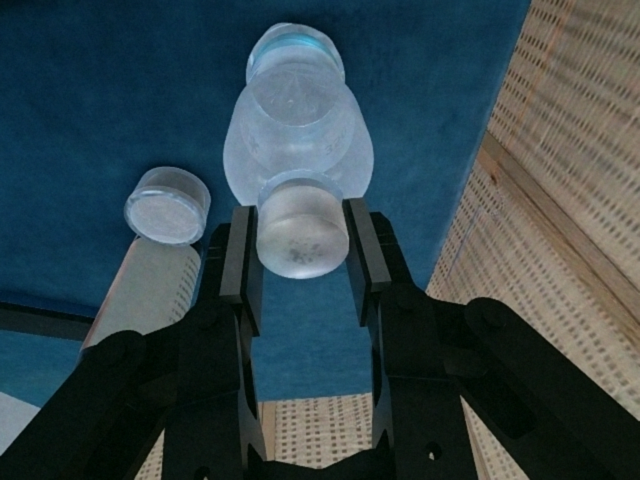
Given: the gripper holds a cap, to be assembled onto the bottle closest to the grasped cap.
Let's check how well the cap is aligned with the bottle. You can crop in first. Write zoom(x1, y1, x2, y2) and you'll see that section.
zoom(220, 140, 390, 310)
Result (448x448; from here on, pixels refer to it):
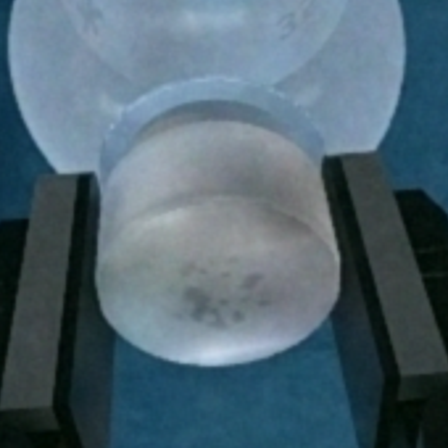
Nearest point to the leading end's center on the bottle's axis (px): [215, 199]

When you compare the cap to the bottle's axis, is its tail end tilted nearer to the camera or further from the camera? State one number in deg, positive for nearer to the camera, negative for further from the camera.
-1
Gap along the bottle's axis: 5 mm
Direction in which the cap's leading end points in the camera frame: [-0.09, -0.72, 0.69]

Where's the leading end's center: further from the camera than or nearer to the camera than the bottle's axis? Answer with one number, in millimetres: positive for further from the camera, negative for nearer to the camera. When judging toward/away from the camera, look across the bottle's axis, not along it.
+2
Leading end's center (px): [214, 211]
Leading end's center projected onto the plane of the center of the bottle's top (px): [213, 189]
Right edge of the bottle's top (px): [329, 173]
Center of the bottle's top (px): [215, 177]
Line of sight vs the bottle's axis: 40°
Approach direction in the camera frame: [-0.07, -0.71, 0.70]
